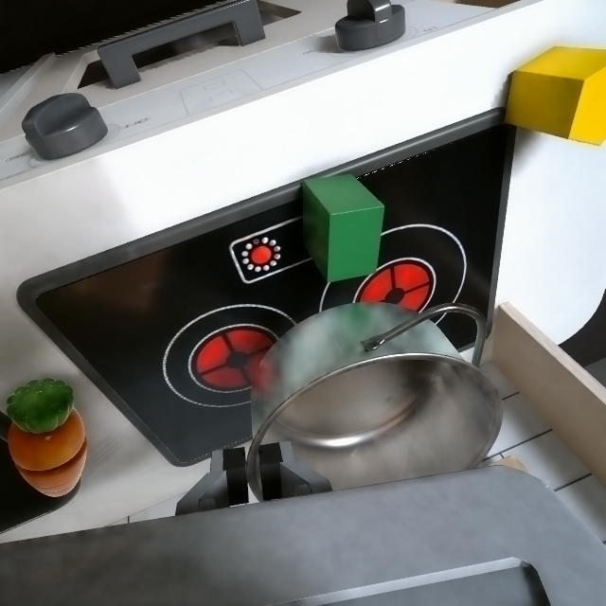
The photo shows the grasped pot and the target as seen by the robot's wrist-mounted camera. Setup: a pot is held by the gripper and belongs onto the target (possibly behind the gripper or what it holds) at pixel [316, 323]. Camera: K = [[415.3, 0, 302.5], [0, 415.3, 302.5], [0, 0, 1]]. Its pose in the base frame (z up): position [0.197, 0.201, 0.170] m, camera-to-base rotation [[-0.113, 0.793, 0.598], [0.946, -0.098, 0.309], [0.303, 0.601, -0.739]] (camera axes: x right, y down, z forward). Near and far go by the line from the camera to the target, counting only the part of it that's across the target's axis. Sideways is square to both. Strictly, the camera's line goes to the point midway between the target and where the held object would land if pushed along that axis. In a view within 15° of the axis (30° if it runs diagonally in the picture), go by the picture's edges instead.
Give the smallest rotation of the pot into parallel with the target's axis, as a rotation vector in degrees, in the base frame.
[-8, 4, 0]
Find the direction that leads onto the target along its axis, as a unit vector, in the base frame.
[0.00, 0.00, -1.00]
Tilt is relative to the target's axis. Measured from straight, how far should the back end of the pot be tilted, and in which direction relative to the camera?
7°, away from the camera
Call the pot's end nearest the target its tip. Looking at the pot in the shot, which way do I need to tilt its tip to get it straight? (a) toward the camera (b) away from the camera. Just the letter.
a
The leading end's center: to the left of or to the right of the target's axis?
right
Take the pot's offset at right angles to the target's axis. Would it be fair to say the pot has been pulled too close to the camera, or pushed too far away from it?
pulled
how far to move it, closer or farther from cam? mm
farther, 1.7 mm
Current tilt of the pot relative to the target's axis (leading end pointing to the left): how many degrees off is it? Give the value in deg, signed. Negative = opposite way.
-5
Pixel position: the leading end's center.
(348, 375)
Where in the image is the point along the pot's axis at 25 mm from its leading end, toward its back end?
(361, 409)
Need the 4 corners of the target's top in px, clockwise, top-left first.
(29, 298), (509, 120), (485, 338), (182, 464)
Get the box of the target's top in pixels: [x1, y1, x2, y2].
[29, 120, 509, 464]
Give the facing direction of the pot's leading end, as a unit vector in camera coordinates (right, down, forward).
[-0.18, -0.55, 0.81]
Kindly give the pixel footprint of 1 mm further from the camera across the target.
1.1
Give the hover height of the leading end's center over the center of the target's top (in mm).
49.3
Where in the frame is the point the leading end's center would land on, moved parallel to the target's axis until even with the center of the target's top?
(319, 320)
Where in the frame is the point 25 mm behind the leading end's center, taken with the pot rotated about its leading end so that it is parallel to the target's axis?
(367, 411)
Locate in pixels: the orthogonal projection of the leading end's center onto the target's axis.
(345, 379)
